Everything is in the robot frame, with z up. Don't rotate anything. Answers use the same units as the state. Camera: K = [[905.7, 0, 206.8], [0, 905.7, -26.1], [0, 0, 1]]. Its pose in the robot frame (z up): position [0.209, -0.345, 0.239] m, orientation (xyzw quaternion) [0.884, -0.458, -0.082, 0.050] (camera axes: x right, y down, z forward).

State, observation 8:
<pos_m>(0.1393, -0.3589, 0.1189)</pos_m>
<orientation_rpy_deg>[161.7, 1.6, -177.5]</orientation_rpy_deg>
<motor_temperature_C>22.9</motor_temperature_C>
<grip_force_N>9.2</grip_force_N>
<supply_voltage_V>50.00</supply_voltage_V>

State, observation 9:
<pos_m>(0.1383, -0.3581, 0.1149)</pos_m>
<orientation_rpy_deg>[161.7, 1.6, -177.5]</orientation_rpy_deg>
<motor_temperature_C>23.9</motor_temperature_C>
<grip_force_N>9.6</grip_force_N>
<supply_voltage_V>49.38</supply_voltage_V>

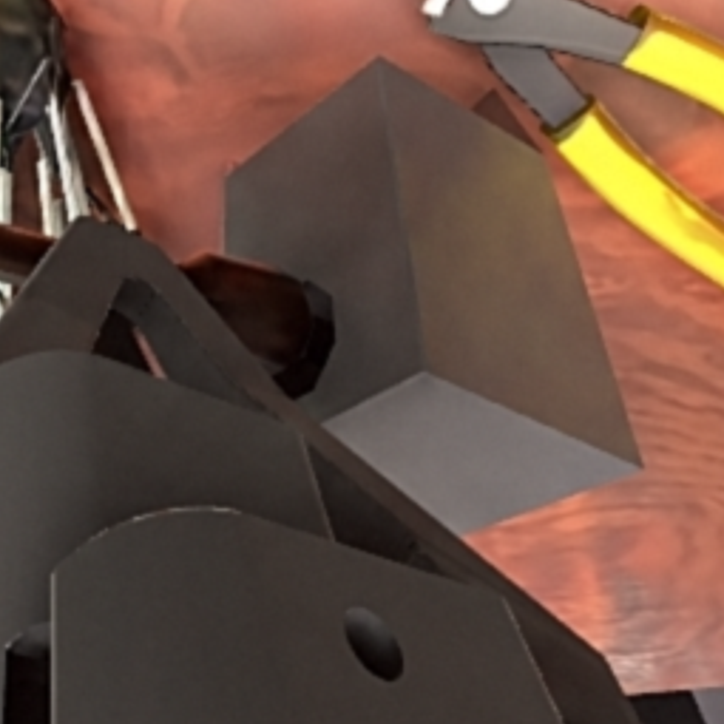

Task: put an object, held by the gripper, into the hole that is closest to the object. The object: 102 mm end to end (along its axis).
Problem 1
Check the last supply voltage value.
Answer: 49.38 V
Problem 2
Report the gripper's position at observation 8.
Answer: (0.1393, -0.3589, 0.1189)
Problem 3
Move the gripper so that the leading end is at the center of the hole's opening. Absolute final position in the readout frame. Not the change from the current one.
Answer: (0.1370, -0.3599, 0.1156)
